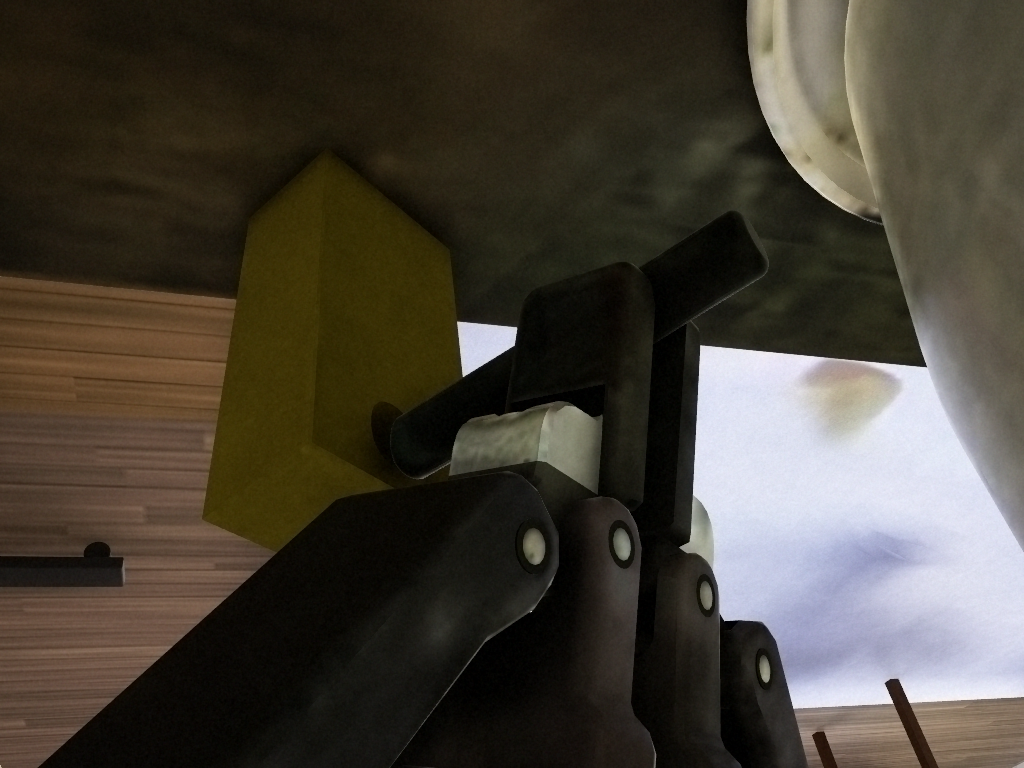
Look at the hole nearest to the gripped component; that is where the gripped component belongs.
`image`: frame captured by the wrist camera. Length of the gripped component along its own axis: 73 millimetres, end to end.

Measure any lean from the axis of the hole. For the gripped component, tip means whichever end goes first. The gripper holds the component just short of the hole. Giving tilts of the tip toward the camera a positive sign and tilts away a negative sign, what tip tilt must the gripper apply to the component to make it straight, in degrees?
+2°

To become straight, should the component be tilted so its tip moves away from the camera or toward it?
It should be tilted so its tip moves toward the camera.

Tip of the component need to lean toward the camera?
Yes

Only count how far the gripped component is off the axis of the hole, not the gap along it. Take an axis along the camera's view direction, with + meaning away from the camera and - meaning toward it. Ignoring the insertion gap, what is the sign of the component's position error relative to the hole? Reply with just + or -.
-

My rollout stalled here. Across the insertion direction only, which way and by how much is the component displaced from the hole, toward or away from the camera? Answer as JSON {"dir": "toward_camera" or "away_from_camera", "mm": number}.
{"dir": "toward_camera", "mm": 7}

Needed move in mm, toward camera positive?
-7 mm

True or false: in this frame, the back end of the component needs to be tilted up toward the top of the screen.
True

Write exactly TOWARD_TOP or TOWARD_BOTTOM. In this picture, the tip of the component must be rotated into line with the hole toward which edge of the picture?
TOWARD_BOTTOM

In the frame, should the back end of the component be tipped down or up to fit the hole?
up

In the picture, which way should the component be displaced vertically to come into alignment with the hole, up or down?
Up

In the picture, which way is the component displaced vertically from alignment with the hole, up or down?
Down

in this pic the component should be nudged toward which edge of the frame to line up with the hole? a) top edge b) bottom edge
a
